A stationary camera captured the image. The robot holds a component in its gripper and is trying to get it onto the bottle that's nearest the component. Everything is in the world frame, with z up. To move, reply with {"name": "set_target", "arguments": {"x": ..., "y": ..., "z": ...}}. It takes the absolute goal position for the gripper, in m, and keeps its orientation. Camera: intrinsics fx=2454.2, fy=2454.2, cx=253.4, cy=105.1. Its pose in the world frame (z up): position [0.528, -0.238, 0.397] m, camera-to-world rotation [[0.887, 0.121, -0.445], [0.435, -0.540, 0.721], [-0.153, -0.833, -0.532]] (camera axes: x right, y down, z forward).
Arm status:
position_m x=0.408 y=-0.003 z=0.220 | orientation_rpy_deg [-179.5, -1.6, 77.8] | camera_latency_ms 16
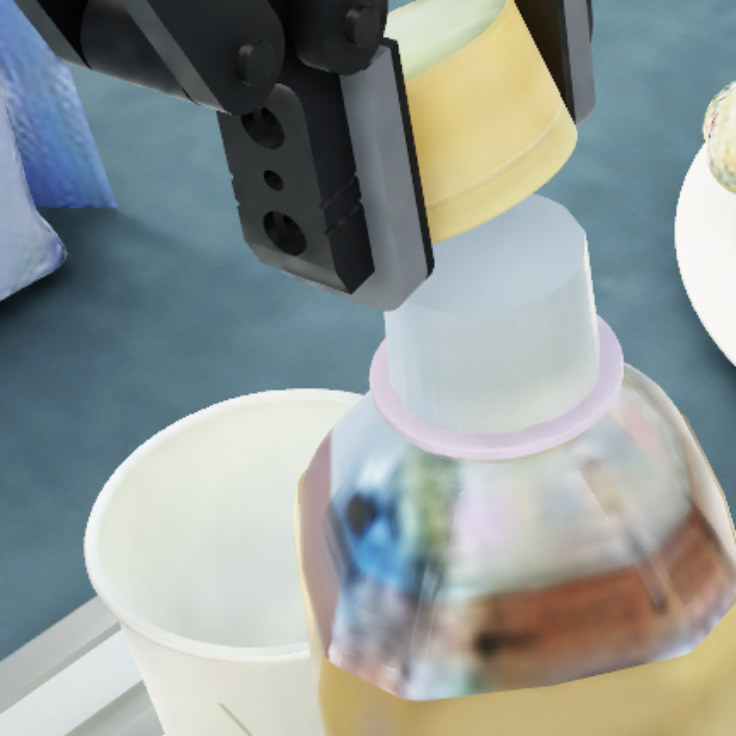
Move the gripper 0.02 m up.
{"name": "set_target", "arguments": {"x": 0.408, "y": -0.003, "z": 0.240}}
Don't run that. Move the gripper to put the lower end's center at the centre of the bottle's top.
{"name": "set_target", "arguments": {"x": 0.410, "y": -0.004, "z": 0.211}}
